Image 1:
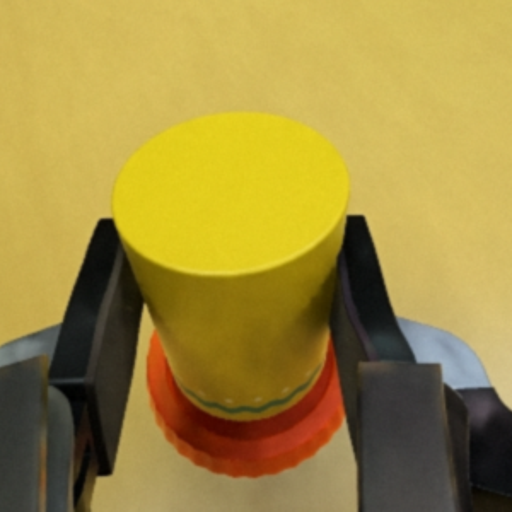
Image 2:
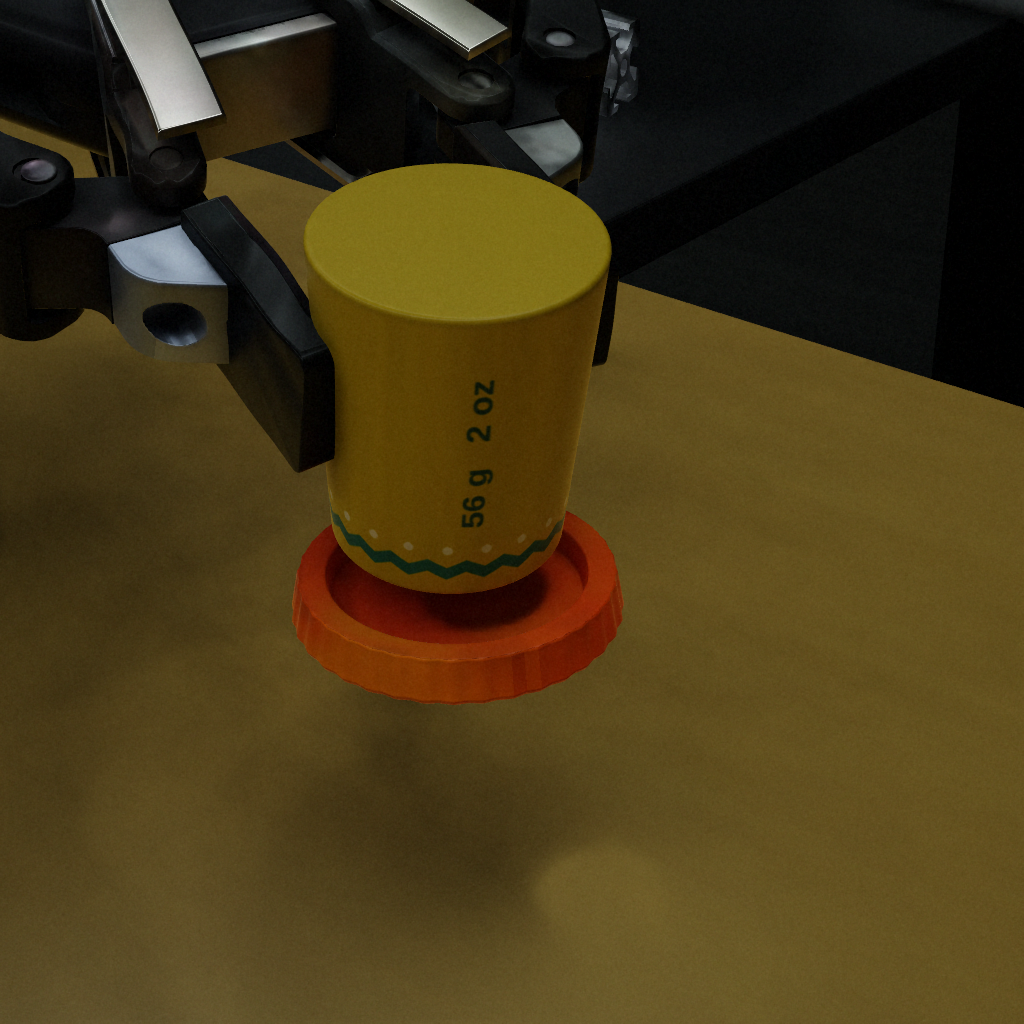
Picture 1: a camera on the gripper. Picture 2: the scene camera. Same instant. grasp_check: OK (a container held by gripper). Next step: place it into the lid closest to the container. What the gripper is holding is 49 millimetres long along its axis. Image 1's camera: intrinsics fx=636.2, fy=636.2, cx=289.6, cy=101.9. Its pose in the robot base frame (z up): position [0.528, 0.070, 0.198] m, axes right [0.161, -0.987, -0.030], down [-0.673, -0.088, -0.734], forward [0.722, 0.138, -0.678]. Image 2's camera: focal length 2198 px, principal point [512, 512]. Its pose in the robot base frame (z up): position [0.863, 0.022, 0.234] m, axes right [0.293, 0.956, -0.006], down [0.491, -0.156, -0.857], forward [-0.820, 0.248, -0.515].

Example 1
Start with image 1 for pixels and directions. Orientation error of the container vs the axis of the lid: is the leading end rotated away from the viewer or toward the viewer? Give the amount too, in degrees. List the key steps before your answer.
If it were straight, the container would be seen about 27° from end-on
It's seen about 34° from end-on
Its upper end leans 34 - 27 = 7° away from the viewer, so its leading end points toward the viewer
Answer: Toward, 7°
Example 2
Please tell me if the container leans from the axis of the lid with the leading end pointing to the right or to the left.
Left
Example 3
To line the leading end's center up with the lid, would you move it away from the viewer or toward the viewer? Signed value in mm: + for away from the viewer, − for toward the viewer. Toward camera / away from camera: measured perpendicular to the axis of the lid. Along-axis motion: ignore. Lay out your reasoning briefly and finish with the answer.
Image 1: leading end at [248, 345], lid at [250, 348]
Image 2: leading end at [447, 521], lid at [457, 568]
Let g be the gap along the axis, d the offset away from image 1's camera, and s the offset to the right in image 1
s ≈ -0.2 mm
In image 1 it looks 0.8 mm out along the axis: 0.45 g + 0.89 d = 0.8
In image 2 it looks 7.0 mm out along the axis: 0.84 g - 0.44 d - 0.31 s = 7.0
Solving: g = 6.9 mm, d = -2.6 mm
Answer: 2.6
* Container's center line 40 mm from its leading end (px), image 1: [235, 216]
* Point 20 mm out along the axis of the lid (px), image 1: [243, 303]
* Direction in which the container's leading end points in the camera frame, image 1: [0.03, 0.82, 0.58]
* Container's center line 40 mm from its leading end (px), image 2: [455, 293]
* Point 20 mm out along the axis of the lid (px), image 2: [454, 452]
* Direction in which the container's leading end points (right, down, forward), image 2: [-0.05, 0.79, 0.61]
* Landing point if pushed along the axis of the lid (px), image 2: [448, 560]
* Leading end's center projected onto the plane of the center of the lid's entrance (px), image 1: [251, 359]
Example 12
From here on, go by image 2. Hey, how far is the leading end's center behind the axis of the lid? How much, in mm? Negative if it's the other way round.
2.2
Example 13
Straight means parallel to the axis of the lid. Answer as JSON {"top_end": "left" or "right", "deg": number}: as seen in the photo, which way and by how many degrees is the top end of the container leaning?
{"top_end": "right", "deg": 3}
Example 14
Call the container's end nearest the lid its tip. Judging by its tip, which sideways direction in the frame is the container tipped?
Left
